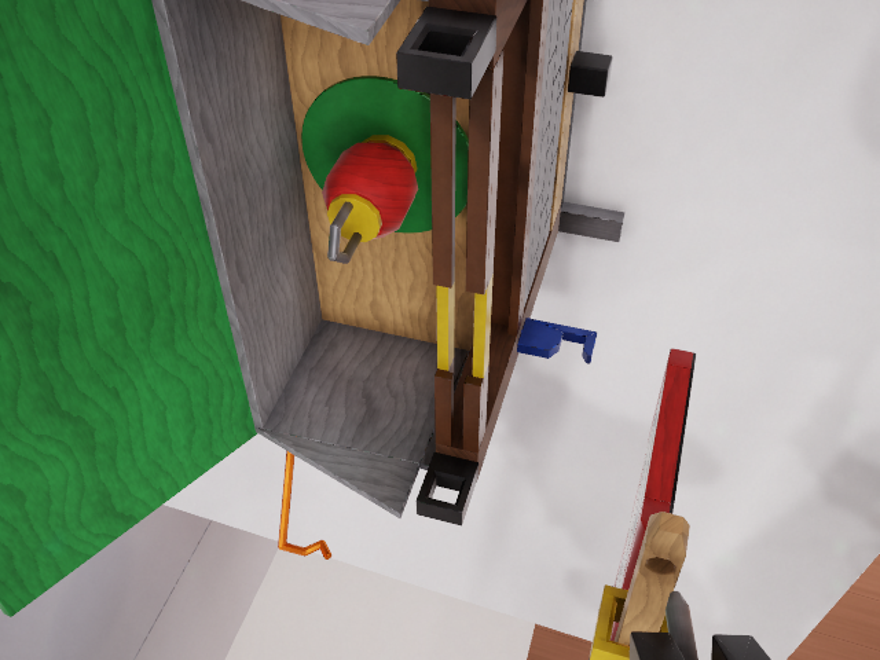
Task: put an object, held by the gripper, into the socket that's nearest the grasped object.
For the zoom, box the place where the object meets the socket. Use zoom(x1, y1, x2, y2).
zoom(600, 520, 740, 660)
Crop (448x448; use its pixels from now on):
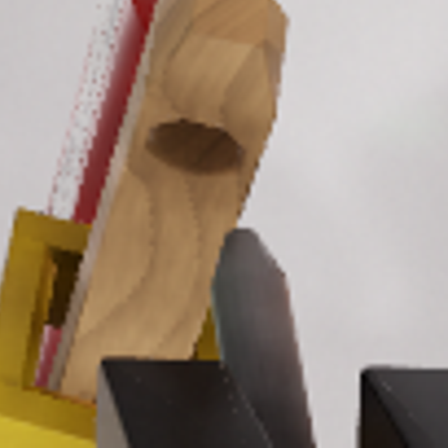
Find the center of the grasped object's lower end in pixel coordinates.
(239, 232)
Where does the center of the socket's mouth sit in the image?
(195, 148)
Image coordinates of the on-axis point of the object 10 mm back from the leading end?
(261, 365)
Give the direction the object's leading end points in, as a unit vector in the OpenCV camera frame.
[0.04, -0.70, 0.71]
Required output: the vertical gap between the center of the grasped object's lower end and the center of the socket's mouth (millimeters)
3
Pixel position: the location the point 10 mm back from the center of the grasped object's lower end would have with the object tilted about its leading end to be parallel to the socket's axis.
(222, 361)
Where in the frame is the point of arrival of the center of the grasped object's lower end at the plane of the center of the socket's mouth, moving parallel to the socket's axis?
(245, 191)
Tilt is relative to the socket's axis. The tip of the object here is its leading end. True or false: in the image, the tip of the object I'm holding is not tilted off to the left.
False
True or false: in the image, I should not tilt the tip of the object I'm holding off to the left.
True
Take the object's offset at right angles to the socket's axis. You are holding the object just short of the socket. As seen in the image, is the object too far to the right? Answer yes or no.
Yes
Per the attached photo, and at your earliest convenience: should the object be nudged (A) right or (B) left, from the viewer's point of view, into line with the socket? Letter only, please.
B
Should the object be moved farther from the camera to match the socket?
No
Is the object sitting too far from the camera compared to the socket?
Yes
